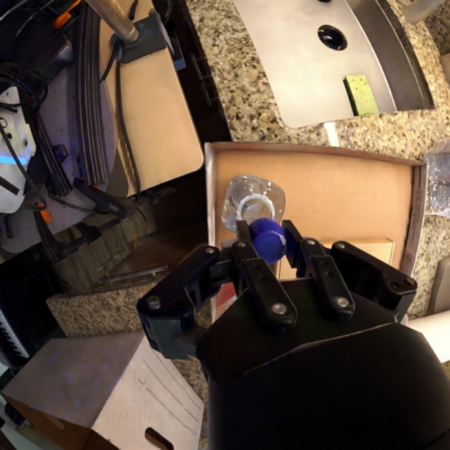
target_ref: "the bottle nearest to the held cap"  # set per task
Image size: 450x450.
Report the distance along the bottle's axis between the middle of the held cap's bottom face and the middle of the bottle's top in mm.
Unclear from nearly end-on: about 0 to 14 mm. A look from the side would help.
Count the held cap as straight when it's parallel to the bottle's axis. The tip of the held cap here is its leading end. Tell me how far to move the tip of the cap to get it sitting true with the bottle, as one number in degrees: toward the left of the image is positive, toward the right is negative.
-4°
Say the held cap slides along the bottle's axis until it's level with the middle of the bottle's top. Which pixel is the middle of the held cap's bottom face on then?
(262, 231)
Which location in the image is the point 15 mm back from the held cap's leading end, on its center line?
(267, 244)
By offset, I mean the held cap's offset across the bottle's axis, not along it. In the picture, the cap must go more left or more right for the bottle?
More left
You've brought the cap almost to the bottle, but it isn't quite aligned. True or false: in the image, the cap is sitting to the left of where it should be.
False
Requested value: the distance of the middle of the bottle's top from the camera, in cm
17.6 cm
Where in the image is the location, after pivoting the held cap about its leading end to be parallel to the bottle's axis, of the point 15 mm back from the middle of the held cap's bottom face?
(265, 240)
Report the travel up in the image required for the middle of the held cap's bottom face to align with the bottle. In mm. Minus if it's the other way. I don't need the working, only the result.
+11.7
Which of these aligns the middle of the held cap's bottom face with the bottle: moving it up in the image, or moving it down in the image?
Up
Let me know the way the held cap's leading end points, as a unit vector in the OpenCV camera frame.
[-0.04, -0.45, 0.89]
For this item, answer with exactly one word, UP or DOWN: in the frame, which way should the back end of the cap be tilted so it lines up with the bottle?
UP
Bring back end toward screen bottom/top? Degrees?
Toward screen top, 13°
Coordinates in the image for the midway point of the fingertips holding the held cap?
(263, 230)
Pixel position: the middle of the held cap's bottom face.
(263, 234)
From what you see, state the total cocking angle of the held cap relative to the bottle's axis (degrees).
14°
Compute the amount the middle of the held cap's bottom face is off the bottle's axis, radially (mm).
12.2 mm
